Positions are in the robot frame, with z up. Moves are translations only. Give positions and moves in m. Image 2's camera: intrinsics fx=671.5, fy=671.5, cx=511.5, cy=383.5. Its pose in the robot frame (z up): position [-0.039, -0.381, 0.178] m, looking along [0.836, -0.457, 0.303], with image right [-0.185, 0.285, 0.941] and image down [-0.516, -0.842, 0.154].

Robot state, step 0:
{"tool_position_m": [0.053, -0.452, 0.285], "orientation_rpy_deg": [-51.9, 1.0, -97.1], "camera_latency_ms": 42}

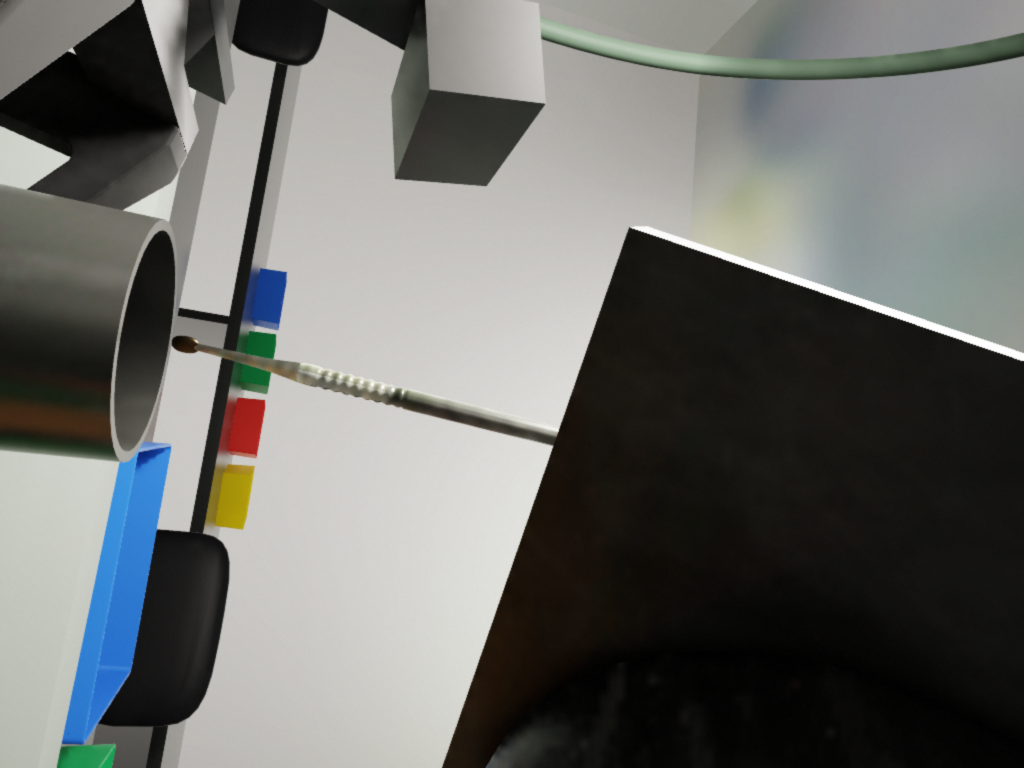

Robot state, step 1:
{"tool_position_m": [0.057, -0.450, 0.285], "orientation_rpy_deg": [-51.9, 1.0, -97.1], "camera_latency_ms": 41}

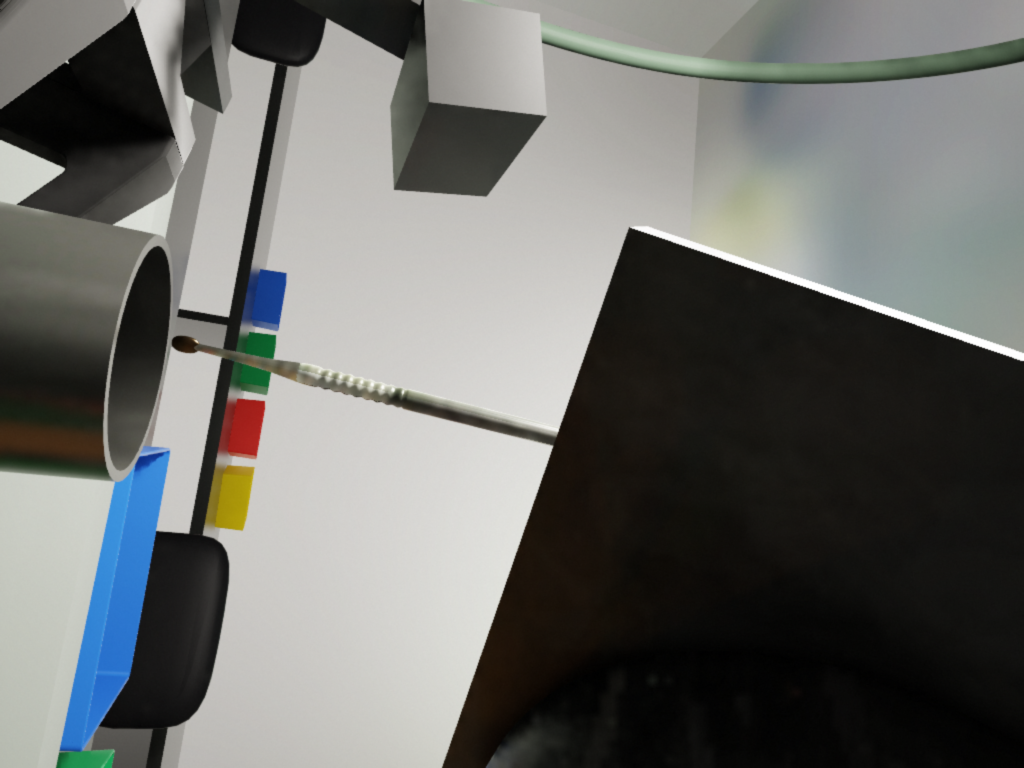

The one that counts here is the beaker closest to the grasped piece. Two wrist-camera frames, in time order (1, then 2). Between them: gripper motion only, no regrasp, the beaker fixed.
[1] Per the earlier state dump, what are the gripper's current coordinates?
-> [0.057, -0.450, 0.285]
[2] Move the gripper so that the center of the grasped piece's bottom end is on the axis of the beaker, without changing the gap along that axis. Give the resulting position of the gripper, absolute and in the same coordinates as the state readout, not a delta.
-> [0.053, -0.452, 0.285]
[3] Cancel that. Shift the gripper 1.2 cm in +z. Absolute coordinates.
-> [0.057, -0.450, 0.297]
